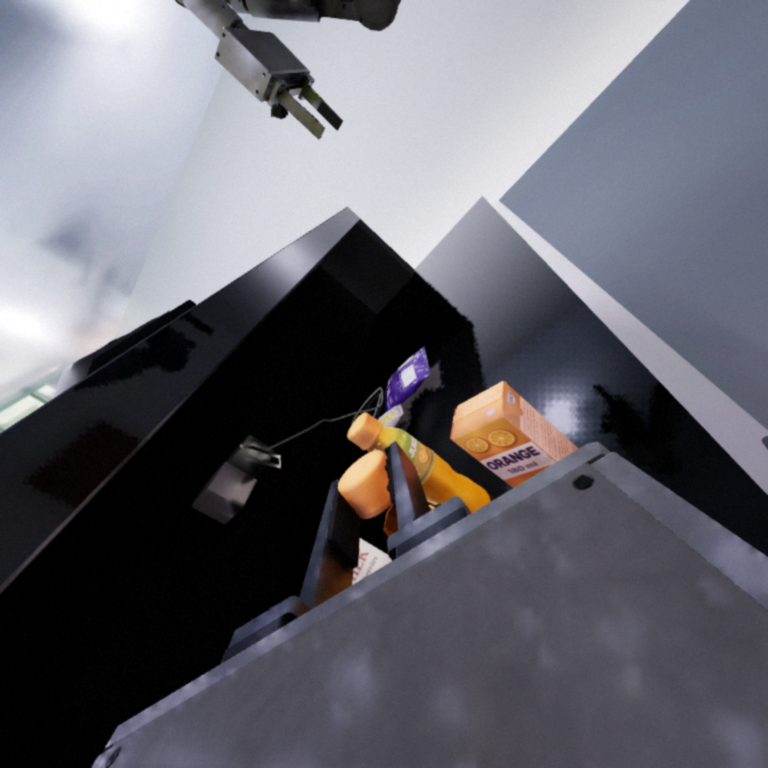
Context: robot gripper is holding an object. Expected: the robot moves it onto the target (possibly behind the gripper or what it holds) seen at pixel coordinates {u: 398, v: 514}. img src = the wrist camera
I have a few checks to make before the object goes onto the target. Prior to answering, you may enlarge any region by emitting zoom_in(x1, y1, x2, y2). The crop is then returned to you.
zoom_in(330, 460, 460, 590)
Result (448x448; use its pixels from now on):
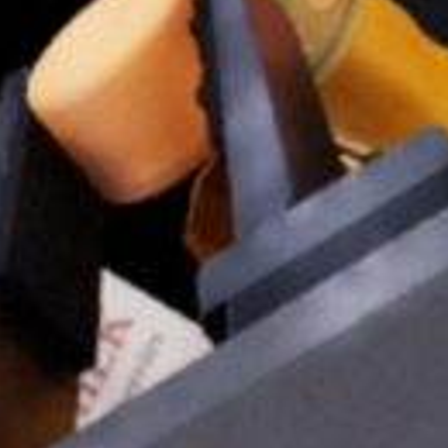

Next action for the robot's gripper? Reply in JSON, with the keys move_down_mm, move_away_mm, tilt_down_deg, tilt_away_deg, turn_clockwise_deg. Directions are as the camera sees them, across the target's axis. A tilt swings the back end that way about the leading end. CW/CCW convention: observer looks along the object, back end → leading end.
{"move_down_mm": 3.2, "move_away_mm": -1.9, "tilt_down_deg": 15, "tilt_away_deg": -1, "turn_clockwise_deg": 0}

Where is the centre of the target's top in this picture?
(236, 186)

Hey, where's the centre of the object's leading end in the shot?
(177, 122)

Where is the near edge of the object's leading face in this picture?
(218, 147)

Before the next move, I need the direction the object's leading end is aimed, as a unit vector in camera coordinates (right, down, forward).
[0.60, 0.78, 0.19]

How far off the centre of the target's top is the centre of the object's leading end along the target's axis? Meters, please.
0.013 m

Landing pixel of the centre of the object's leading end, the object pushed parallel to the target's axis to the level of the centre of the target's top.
(241, 164)

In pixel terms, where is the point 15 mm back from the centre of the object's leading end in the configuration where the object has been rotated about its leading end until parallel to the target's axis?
(101, 72)

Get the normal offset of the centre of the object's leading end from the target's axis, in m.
0.004 m
